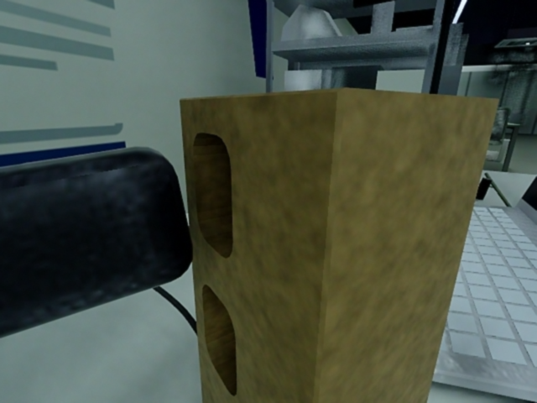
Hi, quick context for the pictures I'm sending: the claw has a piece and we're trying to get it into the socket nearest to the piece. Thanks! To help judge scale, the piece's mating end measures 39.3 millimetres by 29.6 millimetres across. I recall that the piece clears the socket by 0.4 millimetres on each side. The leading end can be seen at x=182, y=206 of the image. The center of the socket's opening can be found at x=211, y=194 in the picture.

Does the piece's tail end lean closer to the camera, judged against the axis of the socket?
no
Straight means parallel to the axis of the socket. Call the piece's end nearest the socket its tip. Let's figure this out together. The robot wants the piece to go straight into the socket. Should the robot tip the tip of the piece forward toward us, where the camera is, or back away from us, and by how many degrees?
Back away from us, 10.5 degrees.
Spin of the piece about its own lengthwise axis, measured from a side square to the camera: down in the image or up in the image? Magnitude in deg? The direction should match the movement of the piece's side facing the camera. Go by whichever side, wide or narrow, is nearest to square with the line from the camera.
down, 18.7 deg
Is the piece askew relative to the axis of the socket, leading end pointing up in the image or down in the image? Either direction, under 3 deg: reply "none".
up
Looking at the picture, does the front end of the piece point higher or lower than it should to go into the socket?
higher
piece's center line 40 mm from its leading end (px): x=28, y=243
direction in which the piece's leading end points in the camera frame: [0.90, -0.24, 0.37]
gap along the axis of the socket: 10.5 mm
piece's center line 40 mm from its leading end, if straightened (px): x=16, y=234
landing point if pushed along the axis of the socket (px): x=213, y=201
